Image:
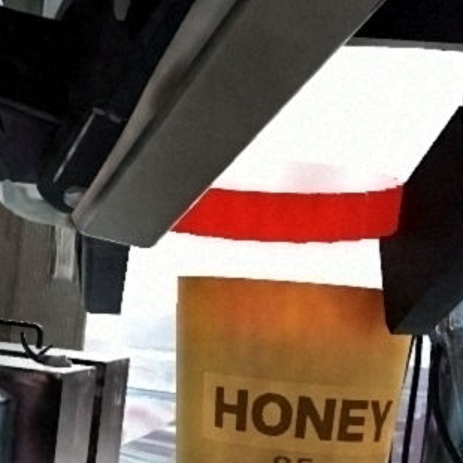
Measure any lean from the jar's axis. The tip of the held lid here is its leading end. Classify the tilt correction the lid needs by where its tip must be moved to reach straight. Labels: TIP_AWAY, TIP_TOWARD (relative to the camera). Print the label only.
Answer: TIP_TOWARD
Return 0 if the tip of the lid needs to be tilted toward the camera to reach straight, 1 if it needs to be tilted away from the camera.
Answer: 0
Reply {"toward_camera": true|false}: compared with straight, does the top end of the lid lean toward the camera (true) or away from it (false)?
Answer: {"toward_camera": true}
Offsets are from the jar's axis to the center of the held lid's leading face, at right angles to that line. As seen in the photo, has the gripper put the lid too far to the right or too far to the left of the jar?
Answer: It has put it too far to the left.
